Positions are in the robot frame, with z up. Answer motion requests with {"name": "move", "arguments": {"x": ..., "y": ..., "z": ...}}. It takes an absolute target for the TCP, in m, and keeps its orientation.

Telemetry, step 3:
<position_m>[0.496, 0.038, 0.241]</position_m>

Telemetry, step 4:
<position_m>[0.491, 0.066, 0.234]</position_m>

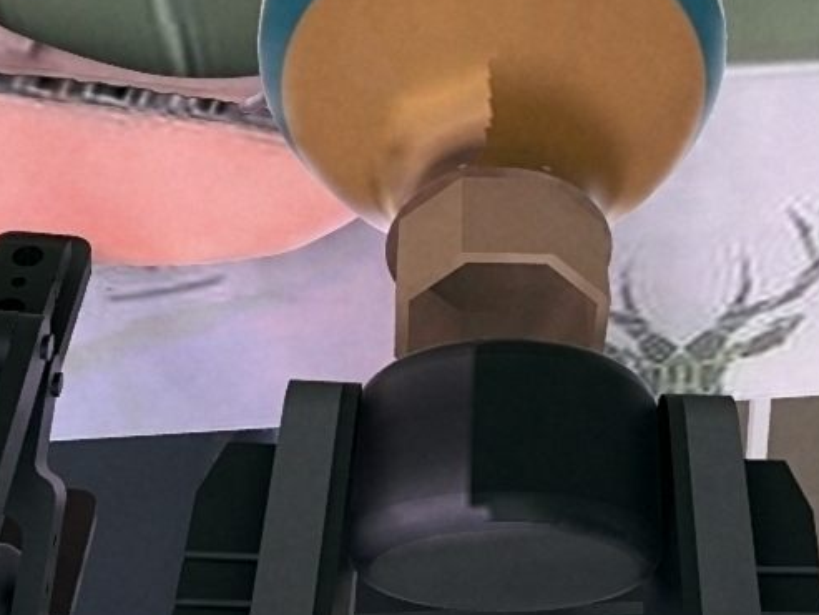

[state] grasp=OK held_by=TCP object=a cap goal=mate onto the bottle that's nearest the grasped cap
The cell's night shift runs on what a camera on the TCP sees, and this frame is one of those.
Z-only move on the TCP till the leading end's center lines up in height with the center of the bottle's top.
{"name": "move", "arguments": {"x": 0.491, "y": 0.066, "z": 0.223}}
